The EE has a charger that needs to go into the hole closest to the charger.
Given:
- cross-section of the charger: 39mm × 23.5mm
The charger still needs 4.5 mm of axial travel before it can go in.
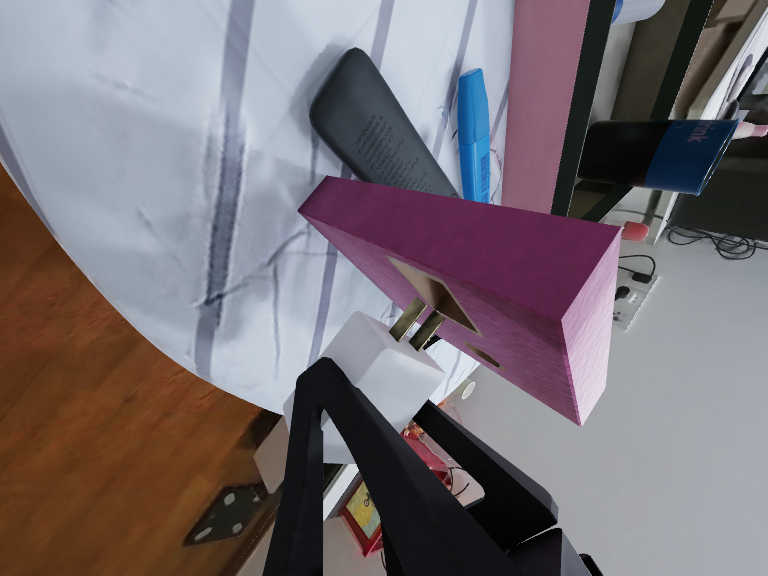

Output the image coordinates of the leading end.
[431, 307]
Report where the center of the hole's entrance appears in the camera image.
[437, 299]
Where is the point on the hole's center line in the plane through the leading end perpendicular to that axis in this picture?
[430, 308]
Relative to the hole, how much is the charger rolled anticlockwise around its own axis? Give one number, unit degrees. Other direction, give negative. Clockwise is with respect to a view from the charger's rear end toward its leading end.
5
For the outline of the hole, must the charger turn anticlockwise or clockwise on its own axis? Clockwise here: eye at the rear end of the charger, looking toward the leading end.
Clockwise
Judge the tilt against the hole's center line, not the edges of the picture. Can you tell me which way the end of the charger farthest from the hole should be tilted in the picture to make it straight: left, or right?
Right
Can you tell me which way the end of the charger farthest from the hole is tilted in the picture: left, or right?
Left
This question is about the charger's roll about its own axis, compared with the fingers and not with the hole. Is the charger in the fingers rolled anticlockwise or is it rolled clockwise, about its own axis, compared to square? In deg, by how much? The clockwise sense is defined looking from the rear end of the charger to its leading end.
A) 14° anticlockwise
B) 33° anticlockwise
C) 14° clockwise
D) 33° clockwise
A
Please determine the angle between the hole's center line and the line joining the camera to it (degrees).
78
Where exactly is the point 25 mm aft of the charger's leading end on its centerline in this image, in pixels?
[390, 359]
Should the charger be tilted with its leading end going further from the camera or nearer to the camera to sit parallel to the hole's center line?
Further
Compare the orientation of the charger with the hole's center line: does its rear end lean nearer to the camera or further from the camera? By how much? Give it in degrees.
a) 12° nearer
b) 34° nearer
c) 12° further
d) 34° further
c
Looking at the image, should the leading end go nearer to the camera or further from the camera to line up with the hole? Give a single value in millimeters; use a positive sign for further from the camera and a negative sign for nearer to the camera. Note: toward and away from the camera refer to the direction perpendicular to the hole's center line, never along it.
2
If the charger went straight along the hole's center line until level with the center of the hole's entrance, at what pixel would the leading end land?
[438, 298]
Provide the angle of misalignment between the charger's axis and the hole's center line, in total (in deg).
12
